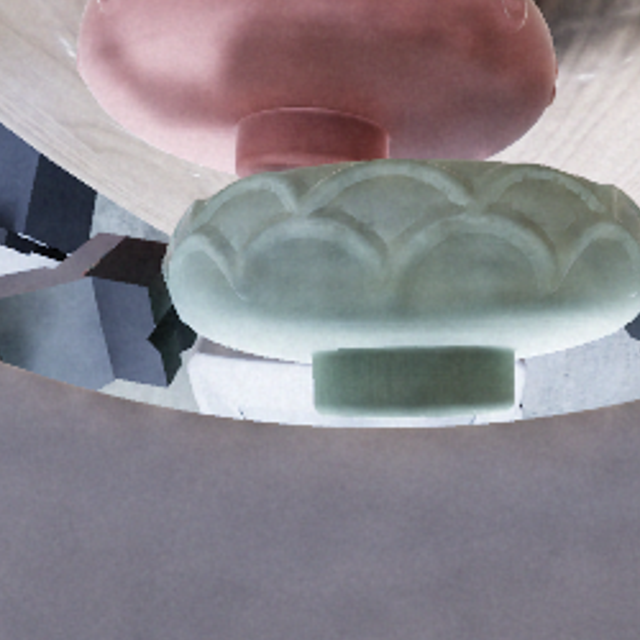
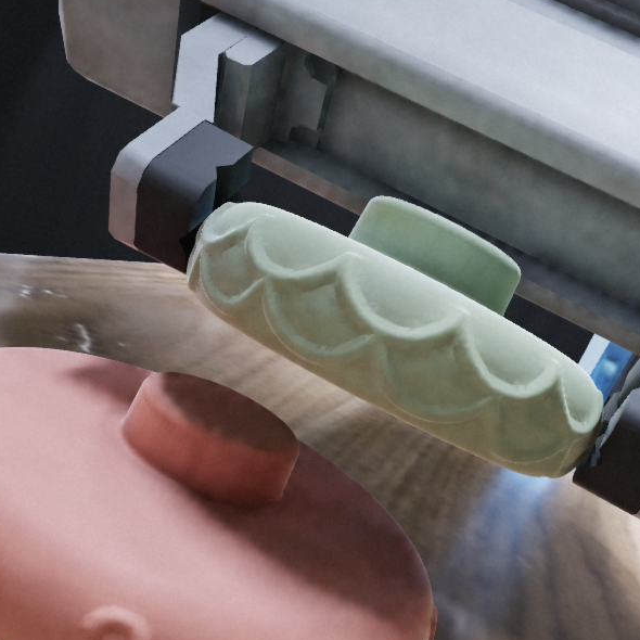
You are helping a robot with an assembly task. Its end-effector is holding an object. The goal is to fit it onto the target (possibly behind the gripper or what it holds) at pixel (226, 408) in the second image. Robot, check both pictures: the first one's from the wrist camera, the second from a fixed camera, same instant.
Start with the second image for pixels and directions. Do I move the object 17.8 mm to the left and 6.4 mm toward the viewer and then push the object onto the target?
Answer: No. Tilt the object's rear end 8.1° toward the viewer, pivoting on its leading end. Then make that move, and slide it straight on.

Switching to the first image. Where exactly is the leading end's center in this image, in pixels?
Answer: (410, 238)

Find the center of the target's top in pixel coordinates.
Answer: (310, 184)

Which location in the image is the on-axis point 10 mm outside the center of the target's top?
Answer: (308, 241)

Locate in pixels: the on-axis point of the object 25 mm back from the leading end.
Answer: (414, 406)

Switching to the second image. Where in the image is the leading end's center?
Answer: (366, 388)

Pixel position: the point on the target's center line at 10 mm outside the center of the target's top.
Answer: (254, 350)

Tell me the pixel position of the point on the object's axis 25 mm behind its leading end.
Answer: (442, 243)

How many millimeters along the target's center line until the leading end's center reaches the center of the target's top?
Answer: 11.1 mm

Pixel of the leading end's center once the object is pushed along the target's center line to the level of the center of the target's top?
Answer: (335, 449)

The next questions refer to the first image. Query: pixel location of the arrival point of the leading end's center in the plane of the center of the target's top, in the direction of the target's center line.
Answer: (408, 168)

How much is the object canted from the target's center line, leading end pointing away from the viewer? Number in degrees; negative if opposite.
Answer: 8.1

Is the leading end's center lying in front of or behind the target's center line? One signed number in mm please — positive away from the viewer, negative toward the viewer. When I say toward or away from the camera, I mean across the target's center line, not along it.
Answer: -10.8

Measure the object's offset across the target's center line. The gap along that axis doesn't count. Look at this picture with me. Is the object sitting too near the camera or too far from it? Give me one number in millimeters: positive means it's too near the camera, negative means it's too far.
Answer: +10.8 mm
